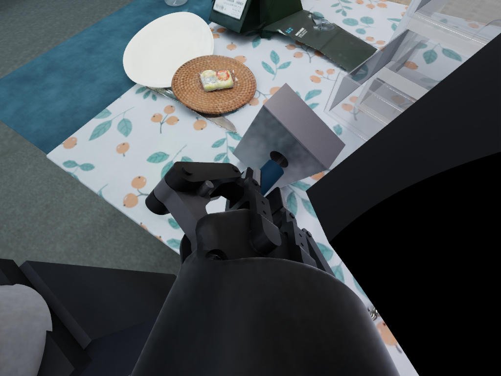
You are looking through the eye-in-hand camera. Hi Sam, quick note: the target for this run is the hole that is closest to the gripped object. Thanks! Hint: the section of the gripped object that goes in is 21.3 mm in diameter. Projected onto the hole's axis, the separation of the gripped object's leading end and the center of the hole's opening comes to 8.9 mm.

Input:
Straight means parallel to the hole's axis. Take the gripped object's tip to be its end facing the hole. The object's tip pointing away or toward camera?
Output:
toward
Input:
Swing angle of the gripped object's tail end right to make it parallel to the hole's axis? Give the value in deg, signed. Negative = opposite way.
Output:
+2
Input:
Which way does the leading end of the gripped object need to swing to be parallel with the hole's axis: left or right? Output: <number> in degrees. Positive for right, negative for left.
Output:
-2
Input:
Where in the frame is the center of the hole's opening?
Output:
(278, 159)
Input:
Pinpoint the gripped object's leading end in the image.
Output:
(275, 167)
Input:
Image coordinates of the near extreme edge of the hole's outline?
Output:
(282, 154)
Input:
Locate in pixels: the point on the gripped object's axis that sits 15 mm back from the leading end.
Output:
(266, 177)
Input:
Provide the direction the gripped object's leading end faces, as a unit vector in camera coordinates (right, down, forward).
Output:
[0.67, -0.72, 0.20]
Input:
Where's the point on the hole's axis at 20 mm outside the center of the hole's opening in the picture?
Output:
(267, 172)
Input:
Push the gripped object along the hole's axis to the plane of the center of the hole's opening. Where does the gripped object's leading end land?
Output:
(280, 161)
